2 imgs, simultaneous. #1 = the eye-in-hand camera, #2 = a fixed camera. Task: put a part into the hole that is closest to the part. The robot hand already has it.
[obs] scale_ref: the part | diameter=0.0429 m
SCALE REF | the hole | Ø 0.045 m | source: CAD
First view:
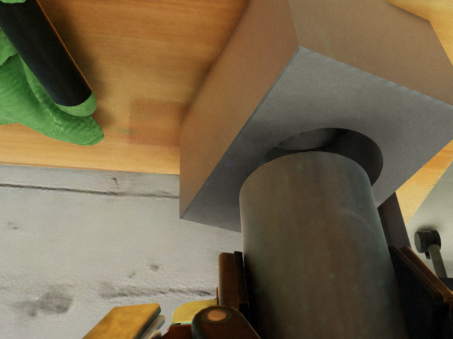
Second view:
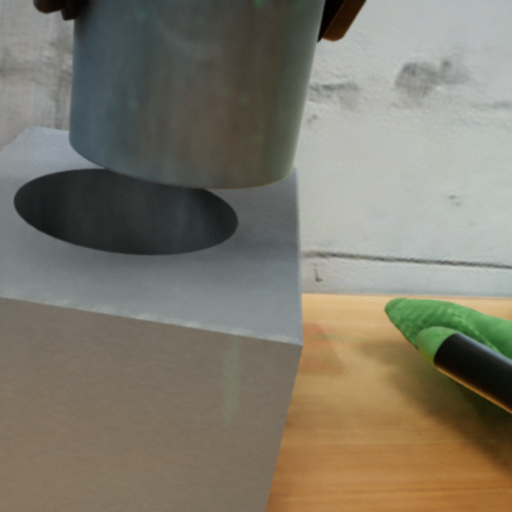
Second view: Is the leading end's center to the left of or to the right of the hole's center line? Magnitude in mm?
9.4 mm right
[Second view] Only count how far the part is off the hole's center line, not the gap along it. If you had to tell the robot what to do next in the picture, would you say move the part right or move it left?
I'd say move it left.
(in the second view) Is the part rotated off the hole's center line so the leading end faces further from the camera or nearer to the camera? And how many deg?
1° nearer
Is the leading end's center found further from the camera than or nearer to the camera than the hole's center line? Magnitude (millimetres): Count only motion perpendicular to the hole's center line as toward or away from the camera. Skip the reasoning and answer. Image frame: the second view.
2.6 mm nearer
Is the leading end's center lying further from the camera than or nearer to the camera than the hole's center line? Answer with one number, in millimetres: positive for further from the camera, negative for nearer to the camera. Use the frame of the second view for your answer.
-2.6
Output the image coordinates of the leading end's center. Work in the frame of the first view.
(303, 193)
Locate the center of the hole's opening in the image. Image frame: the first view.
(319, 172)
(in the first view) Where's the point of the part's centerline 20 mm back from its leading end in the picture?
(312, 245)
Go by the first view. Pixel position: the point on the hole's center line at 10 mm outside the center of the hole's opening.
(323, 195)
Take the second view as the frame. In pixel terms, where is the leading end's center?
(182, 151)
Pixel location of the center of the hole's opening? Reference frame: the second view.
(128, 207)
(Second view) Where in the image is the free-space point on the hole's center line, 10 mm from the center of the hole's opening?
(132, 158)
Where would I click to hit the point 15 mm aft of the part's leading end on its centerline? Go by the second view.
(191, 70)
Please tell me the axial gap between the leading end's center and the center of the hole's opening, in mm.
13.5
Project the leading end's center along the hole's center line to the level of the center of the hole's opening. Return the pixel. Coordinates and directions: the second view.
(174, 217)
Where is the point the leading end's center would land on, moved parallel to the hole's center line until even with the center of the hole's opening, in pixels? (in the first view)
(298, 163)
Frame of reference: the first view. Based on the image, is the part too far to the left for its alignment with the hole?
Yes
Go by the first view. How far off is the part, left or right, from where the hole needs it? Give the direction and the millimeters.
6.5 mm left
